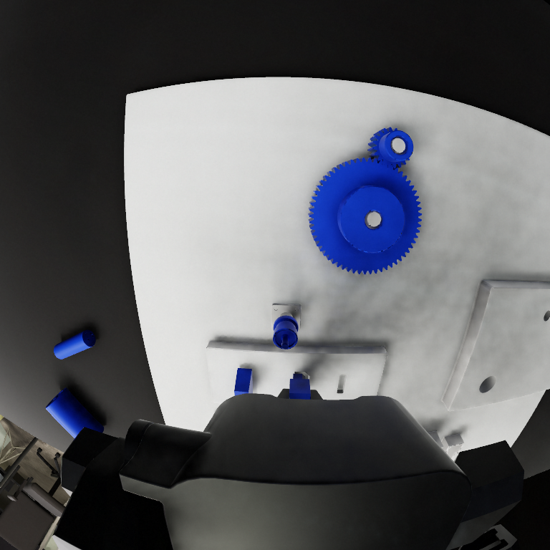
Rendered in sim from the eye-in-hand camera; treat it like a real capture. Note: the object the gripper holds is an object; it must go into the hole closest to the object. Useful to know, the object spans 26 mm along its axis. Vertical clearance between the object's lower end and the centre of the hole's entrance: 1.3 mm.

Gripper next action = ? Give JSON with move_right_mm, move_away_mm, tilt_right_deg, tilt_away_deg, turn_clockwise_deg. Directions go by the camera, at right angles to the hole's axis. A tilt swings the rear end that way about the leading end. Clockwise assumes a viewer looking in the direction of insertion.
{"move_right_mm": 1.9, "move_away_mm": 0.1, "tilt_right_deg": 0, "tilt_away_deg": 8, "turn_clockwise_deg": 0}
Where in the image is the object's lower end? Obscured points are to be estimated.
(298, 384)
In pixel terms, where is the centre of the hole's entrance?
(301, 383)
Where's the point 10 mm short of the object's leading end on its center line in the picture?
(298, 392)
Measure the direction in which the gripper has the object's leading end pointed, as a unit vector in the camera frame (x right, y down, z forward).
[0.06, -0.18, 0.98]
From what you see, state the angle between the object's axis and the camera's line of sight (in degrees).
32
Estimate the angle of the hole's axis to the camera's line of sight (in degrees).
40
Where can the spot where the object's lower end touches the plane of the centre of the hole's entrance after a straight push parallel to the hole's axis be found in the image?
(298, 383)
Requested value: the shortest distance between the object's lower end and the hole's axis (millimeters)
1.9
